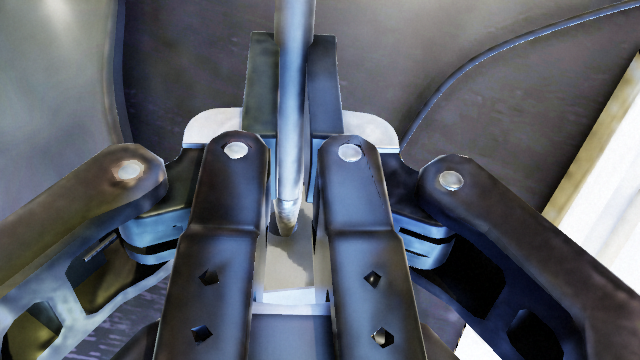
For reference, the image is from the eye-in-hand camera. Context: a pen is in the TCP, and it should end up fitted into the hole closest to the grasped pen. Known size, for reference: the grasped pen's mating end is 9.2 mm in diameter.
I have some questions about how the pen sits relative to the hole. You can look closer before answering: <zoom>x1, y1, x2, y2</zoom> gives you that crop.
<zoom>240, 160, 360, 280</zoom>
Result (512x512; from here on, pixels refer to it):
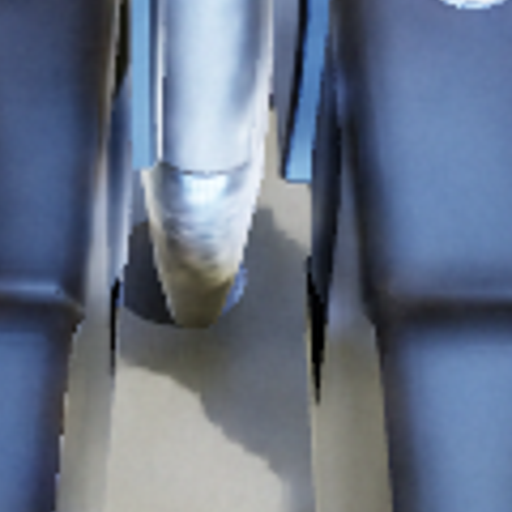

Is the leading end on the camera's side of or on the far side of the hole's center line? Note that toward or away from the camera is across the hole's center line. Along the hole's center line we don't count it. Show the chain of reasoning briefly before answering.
Leading end at (196, 309), hole at (175, 270)
Gap along the axis ≈ 0.5 mm
Pushed straight in, it lands at (195, 314)
Its miss has a component of 39.8 px towards the camera
Scale that way ≈ 9.91 px/mm
Offset = 39.8 / 9.91 = 4.0 mm
Final answer: camera's side

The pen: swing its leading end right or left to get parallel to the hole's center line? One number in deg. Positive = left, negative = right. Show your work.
Leading end at (196, 309)
30 mm back along its center line: (206, 46)
If it were straight, that would be at (240, 48)
The difference has a component of 33.8 px left
At about 14.37 px/mm, that's 33.8 / 14.37 = 2.4 mm
Its back end leans asin(2.4 / 30) = 5° that way, so its leading end points right
Final answer: 5

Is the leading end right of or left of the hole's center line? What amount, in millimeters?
2.1 mm right

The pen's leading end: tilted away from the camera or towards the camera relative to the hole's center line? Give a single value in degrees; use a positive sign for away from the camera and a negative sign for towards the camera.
1

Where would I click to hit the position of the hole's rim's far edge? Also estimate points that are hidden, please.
(184, 217)

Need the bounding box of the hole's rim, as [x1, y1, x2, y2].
[105, 216, 244, 326]

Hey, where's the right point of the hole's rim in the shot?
(244, 281)

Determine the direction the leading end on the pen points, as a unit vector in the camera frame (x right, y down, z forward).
[-0.07, 0.68, 0.73]

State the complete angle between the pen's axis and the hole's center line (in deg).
5
